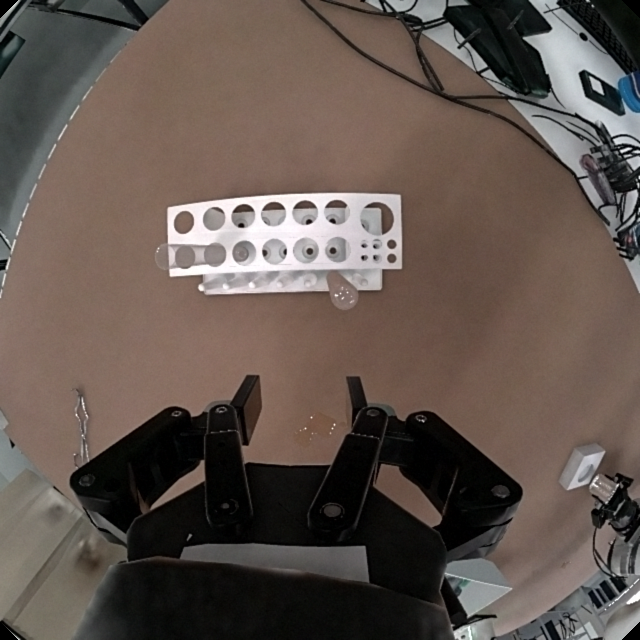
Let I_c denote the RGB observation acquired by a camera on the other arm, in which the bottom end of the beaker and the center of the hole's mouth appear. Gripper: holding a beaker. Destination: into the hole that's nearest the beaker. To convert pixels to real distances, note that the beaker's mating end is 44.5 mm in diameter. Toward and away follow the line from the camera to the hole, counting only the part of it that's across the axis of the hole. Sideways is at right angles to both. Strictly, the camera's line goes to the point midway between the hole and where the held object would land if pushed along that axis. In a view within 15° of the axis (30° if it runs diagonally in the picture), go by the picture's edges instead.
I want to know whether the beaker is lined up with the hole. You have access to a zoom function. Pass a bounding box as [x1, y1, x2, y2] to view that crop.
[540, 420, 640, 520]
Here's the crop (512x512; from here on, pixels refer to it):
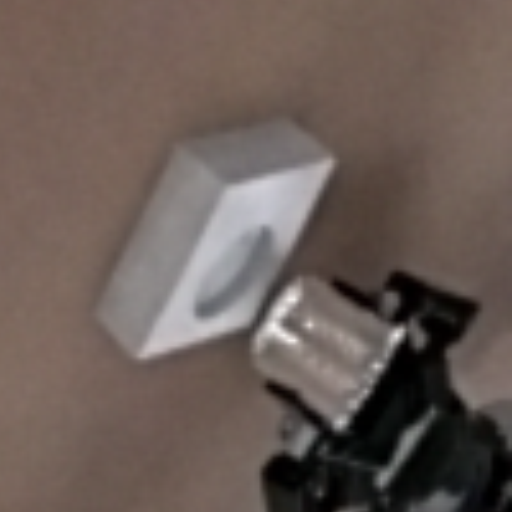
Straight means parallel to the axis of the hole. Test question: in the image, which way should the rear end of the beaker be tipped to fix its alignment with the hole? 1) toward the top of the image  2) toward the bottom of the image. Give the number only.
2
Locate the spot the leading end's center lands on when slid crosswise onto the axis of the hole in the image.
(262, 300)
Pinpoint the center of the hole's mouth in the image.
(234, 273)
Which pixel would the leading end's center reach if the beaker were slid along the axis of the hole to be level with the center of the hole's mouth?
(247, 289)
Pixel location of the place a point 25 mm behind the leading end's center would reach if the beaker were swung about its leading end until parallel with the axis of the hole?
(308, 348)
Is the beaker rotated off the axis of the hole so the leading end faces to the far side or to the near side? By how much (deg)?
13 deg to the near side
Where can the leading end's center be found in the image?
(275, 316)
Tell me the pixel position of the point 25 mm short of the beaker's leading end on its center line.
(315, 343)
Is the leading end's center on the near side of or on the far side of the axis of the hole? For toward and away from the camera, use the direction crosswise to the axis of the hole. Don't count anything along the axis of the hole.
Far side
